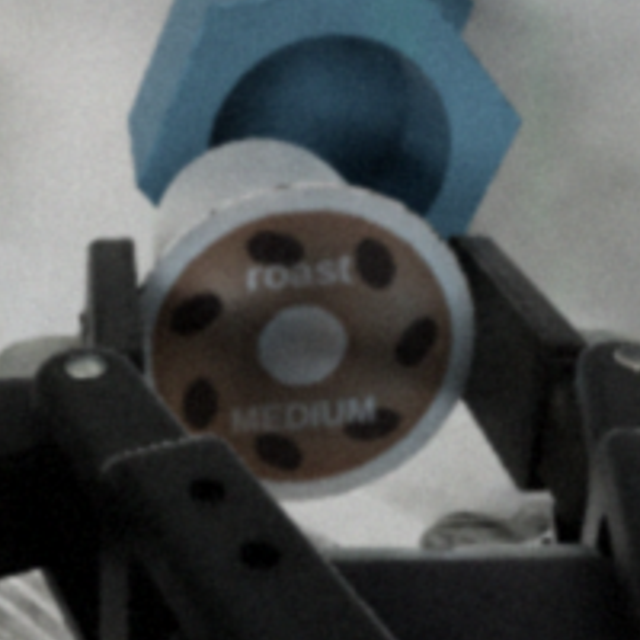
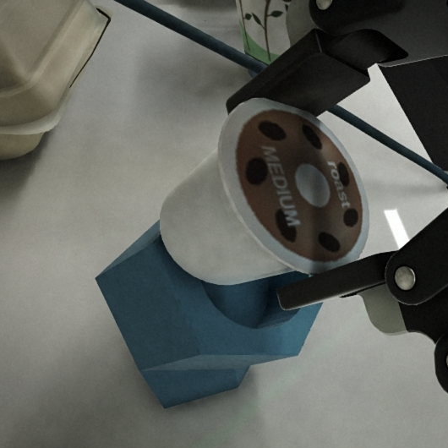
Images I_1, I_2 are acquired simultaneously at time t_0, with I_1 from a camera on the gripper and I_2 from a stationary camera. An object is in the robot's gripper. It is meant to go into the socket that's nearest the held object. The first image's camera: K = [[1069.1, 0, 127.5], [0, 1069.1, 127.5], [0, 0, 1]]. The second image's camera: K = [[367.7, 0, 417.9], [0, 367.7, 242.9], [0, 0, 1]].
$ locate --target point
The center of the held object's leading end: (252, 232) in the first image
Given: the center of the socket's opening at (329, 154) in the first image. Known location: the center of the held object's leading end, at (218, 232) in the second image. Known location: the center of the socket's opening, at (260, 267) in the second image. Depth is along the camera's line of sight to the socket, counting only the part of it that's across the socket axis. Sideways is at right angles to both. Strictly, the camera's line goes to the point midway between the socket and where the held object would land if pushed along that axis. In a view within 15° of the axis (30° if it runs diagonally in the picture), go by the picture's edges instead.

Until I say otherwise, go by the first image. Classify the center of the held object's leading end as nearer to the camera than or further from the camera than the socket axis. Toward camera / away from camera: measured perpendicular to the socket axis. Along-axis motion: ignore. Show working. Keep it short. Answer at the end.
The first image: leading end at (252, 232), socket at (329, 154)
The second image: leading end at (218, 232), socket at (260, 267)
Let g be the gap along the axis, d the offset away from the first image's camera, and s the offset to the right in the first image
s ≈ -18.9 mm
In the first image it looks 4.4 mm out along the axis: 0.4 g + 0.91 d + 0.11 s = 4.4
In the second image it looks -7.2 mm out along the axis: 0.62 g - 0.76 d + 0.22 s = -7.2
Solving: g = 2.5 mm, d = 6.0 mm
=> further

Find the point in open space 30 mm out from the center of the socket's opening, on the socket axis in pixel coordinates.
(372, 219)

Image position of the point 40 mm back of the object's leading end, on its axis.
(296, 337)

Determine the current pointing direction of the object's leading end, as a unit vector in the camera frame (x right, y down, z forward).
[-0.05, -0.30, 0.95]

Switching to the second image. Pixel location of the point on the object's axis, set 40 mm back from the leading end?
(300, 190)

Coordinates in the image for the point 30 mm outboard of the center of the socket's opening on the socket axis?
(317, 244)

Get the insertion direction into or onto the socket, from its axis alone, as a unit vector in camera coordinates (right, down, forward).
[-0.83, 0.29, 0.49]

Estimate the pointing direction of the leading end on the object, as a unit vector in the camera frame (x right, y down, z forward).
[-0.83, 0.28, 0.47]

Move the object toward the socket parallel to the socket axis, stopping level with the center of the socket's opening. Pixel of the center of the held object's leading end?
(214, 234)

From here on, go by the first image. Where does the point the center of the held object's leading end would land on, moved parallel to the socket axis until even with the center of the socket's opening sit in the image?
(250, 226)
